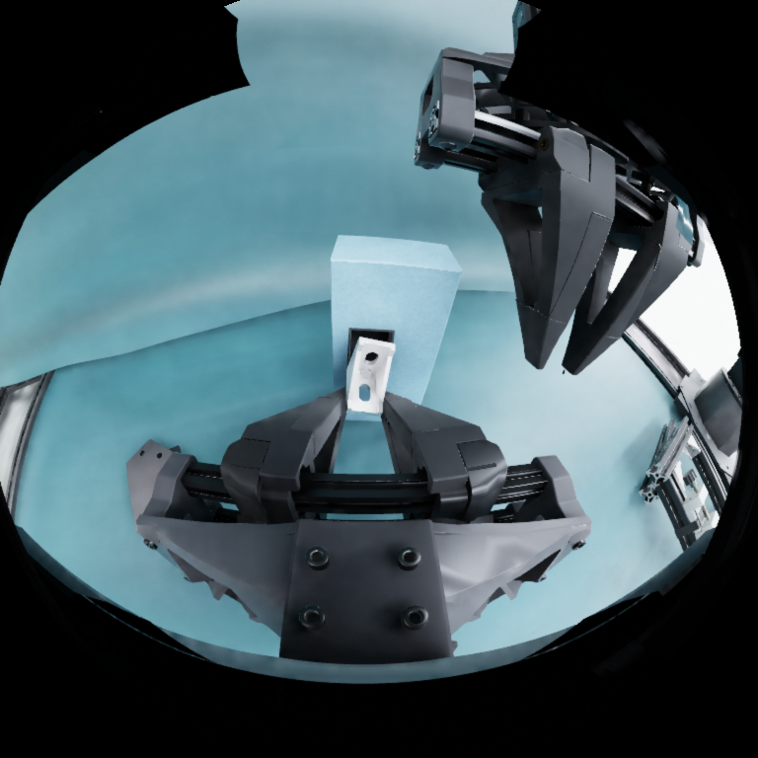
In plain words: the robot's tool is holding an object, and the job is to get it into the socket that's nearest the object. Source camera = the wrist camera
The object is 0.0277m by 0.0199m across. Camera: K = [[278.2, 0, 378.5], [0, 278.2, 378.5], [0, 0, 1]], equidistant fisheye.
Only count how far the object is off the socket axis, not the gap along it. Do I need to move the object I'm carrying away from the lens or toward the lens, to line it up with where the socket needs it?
I need to move it away from the lens.
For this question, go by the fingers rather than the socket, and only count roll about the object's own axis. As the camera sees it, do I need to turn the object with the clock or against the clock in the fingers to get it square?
against
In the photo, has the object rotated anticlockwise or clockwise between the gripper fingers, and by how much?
It has rotated 13.9° clockwise between the fingers.
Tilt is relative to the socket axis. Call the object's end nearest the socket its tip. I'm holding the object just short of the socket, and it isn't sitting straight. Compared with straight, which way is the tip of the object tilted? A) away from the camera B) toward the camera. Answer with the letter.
B
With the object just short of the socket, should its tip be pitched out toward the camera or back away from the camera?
Back away from the camera
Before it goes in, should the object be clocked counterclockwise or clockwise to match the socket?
counterclockwise
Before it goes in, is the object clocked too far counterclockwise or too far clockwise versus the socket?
clockwise
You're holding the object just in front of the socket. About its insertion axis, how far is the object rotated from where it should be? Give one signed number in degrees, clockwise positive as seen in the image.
+11.5°
